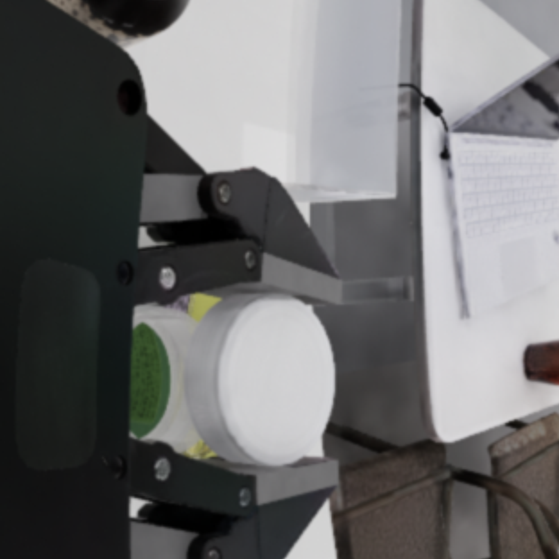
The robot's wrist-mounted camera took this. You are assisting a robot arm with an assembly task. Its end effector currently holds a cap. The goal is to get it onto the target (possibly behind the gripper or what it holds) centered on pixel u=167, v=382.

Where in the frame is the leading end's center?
(247,378)

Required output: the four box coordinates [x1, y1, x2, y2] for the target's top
[107, 307, 221, 456]

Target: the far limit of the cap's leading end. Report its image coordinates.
(303,381)

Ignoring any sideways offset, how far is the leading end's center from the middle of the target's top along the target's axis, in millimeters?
18.2 mm

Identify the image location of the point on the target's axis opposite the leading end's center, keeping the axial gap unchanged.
(212,384)

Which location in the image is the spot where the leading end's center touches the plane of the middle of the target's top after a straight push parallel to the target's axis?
(201,376)

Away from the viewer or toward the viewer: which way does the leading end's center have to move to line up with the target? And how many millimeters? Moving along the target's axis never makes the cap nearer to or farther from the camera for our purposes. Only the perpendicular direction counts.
Toward, 10.8 mm

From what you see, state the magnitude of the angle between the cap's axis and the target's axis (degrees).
1°
